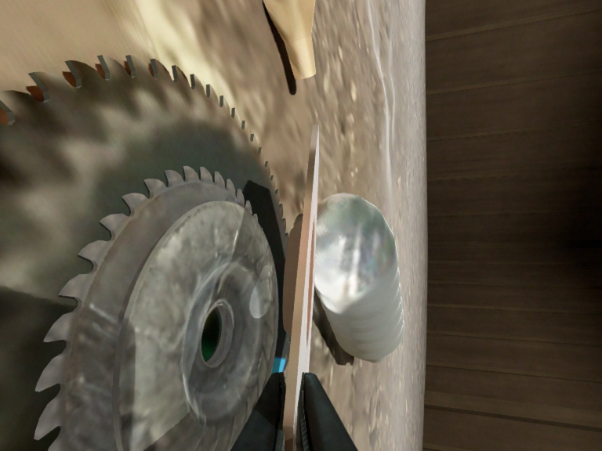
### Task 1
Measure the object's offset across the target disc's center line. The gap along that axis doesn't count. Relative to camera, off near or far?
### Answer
Far
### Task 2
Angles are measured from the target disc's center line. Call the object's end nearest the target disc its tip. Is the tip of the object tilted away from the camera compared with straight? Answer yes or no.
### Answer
no
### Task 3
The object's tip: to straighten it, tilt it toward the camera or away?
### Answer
Away, by 15.3°.
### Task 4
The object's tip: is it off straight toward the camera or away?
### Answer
Toward, by 15.3°.
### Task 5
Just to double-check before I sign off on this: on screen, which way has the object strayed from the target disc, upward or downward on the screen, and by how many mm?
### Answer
Upward, 18 mm
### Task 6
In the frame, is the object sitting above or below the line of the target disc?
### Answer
Above
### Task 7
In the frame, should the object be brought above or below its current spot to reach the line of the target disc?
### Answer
Below
